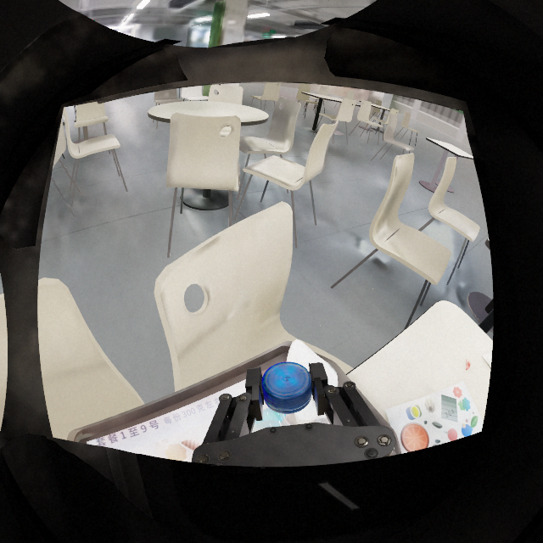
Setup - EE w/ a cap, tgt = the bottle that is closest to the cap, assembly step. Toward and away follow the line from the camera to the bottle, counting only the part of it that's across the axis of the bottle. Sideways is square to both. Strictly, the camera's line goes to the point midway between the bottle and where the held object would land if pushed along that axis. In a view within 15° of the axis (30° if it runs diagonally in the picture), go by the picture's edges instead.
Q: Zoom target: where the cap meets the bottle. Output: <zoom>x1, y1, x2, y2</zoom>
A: <zoom>230, 330, 370, 470</zoom>
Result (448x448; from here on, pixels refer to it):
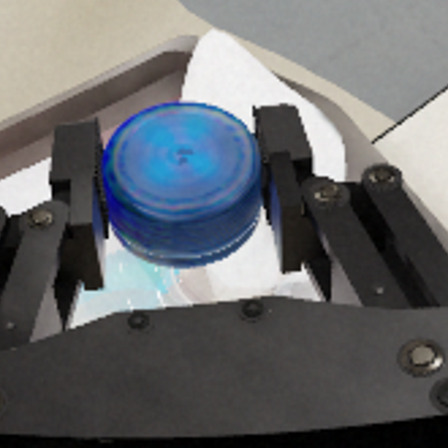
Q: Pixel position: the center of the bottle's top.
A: (246, 241)
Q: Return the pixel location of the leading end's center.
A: (184, 207)
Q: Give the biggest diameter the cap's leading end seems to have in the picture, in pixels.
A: 154 px
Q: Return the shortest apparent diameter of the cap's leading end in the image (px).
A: 120 px
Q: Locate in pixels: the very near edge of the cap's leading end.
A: (141, 261)
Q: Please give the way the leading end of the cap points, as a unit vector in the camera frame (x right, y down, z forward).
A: [0.08, 0.88, 0.47]
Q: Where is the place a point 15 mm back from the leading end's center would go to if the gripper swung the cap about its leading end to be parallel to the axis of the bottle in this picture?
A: (201, 178)
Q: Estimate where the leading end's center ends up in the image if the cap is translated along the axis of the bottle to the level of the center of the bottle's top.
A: (171, 229)
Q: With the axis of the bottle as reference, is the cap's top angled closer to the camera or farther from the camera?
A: farther
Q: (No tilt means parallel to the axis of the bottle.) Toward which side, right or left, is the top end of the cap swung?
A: left
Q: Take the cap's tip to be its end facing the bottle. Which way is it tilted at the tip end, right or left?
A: right
